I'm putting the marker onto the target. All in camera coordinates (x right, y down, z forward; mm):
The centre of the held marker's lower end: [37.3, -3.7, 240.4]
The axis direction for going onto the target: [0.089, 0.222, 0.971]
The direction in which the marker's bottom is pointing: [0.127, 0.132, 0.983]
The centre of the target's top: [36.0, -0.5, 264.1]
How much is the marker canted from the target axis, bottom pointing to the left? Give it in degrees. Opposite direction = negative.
-2

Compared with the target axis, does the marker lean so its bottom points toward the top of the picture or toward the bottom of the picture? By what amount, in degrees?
5° up

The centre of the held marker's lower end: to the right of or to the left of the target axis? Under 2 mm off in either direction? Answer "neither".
Right
